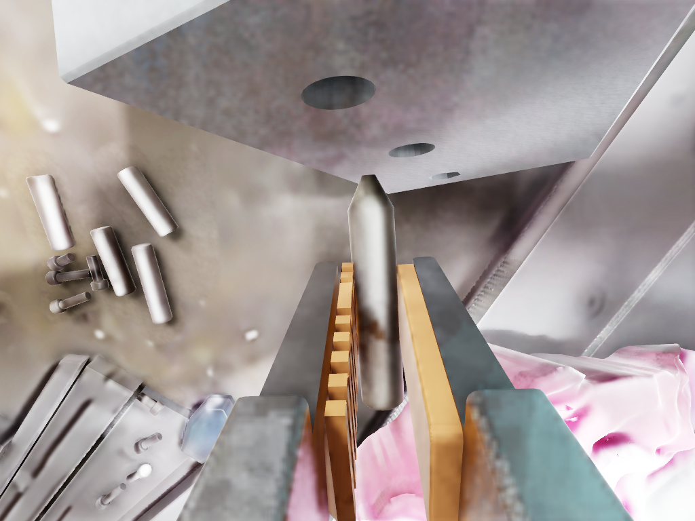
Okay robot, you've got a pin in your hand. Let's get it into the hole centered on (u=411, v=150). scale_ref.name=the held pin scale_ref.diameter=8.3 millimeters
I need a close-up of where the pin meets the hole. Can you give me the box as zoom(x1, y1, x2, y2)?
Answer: zoom(210, 80, 470, 340)
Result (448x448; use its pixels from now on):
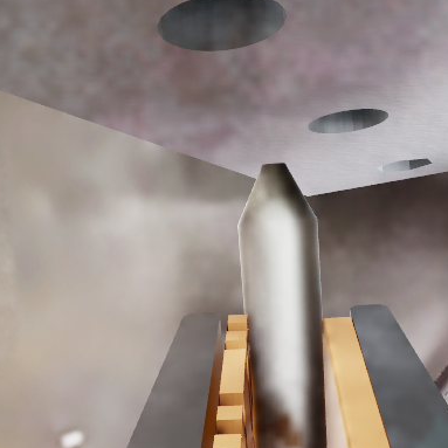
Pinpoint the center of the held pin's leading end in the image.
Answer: [273, 164]
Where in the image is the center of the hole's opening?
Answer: [347, 121]
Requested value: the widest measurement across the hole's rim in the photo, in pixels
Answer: 82
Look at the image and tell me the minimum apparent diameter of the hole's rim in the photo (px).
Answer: 21
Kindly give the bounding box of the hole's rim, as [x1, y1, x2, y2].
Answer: [307, 108, 388, 133]
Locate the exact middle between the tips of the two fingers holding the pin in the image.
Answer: [287, 375]
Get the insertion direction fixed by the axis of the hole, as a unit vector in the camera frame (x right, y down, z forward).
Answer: [-0.10, -0.99, 0.00]
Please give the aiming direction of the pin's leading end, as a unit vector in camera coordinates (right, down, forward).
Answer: [-0.07, -0.98, -0.16]
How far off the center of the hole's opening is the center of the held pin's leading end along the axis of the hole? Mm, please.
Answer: 5.4 mm
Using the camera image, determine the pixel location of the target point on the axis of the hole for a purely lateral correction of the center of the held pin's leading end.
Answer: [352, 168]
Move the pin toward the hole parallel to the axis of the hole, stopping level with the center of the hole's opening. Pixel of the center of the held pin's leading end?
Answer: [268, 112]
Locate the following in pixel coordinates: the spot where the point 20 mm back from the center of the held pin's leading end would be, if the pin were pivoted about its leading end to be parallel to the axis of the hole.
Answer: [292, 354]
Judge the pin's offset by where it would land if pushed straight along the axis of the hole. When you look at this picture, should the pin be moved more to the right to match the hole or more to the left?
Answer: right
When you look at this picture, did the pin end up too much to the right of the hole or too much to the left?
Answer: left
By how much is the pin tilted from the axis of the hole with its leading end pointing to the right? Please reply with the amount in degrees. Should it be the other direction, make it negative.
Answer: +3
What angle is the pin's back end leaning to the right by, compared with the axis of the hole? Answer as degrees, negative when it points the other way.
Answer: -3
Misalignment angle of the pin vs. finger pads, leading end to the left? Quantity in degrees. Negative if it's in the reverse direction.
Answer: +1
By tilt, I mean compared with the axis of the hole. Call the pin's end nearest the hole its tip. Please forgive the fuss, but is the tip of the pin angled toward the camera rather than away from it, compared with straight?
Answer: Yes
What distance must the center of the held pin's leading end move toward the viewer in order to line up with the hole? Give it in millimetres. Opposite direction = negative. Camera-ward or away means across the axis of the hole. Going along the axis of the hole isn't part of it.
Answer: -7.7
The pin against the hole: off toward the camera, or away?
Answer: toward the camera
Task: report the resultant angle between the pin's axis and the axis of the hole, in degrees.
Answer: 9
